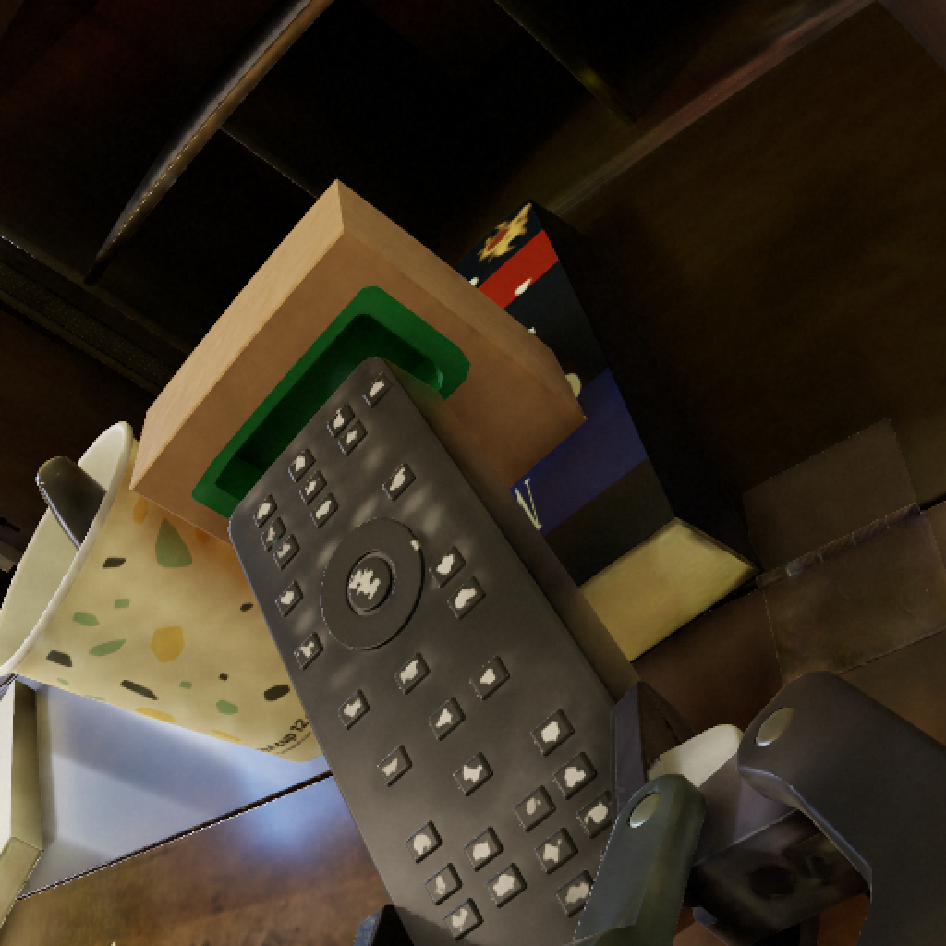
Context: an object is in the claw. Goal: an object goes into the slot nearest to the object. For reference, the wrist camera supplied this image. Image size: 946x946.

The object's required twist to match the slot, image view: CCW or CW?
CCW

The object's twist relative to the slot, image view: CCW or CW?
CW

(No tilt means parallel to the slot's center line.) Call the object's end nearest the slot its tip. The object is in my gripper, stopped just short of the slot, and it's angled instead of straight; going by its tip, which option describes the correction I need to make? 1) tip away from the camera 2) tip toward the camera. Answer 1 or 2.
1

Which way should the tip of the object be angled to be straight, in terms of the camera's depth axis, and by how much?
Away from the camera, 9°

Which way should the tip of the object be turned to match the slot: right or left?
Right

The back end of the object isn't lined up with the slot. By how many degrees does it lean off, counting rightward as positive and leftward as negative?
+18°
